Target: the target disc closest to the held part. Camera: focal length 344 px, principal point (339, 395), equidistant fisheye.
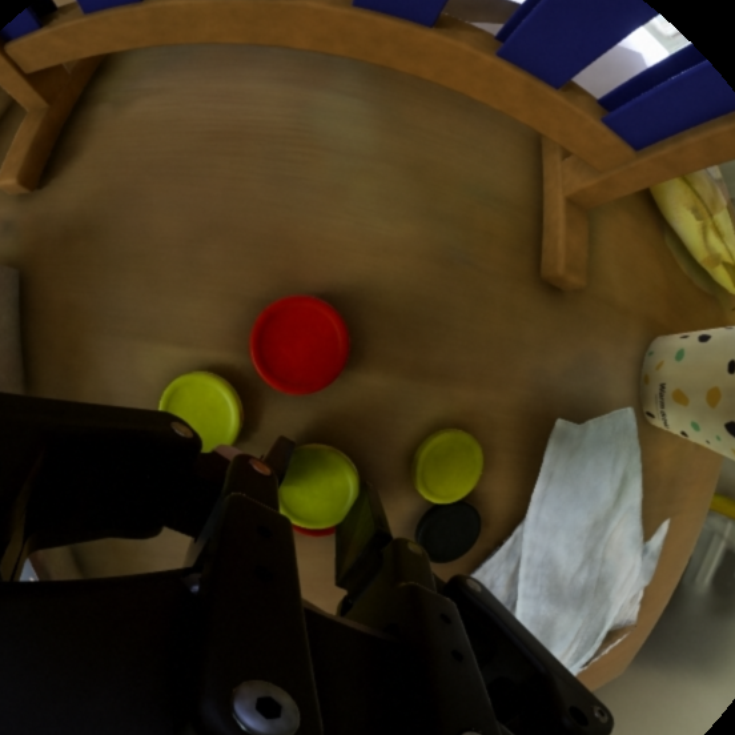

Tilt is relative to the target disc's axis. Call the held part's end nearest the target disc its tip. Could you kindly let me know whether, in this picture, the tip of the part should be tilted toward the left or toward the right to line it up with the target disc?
The tip should be tilted toward the left.
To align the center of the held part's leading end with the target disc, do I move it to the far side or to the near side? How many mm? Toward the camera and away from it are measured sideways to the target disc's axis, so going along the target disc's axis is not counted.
8.4 mm to the far side
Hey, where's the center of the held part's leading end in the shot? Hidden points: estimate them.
(315, 484)
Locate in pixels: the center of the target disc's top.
(319, 502)
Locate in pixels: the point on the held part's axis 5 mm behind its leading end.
(315, 490)
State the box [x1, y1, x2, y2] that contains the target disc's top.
[277, 462, 360, 537]
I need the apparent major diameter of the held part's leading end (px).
87
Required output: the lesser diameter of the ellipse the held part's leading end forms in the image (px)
79
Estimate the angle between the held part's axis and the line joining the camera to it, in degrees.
22
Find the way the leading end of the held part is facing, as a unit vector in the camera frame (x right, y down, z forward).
[-0.04, -0.13, 0.99]
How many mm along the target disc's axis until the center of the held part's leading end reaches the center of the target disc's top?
2.5 mm
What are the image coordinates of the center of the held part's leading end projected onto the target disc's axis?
(320, 504)
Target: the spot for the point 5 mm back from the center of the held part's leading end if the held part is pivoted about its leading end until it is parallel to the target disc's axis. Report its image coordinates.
(316, 490)
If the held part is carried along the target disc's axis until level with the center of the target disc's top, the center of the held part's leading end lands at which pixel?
(315, 482)
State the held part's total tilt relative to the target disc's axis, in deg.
6
